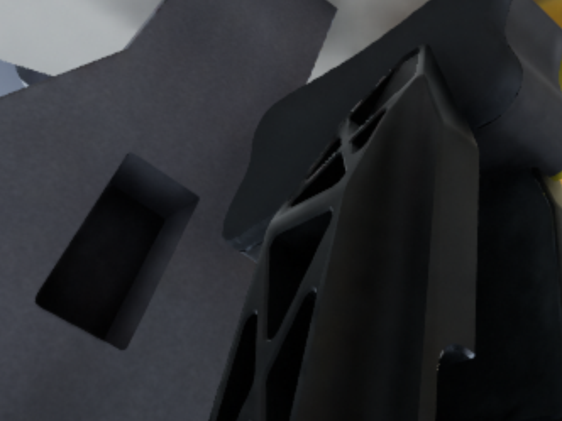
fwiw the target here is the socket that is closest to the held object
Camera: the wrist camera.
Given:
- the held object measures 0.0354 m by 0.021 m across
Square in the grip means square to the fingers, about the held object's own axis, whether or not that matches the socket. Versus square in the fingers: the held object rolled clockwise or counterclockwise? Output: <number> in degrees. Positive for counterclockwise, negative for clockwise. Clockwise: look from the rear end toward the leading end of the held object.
0

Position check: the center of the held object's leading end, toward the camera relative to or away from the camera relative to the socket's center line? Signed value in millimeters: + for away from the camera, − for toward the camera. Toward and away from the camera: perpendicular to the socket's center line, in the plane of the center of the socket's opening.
18.2

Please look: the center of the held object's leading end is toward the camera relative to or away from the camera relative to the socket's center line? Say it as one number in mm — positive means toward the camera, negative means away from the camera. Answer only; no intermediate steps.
-18.2

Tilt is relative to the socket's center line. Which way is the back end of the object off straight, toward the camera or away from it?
Away from the camera, by 11°.

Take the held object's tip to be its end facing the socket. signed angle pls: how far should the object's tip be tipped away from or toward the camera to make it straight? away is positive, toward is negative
+11°
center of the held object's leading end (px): (272, 197)
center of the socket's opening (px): (126, 242)
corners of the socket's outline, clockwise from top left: (128, 150), (202, 197), (124, 354), (31, 302)

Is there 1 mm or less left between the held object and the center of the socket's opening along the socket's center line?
no
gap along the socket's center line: 33.1 mm
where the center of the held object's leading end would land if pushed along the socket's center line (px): (205, 233)
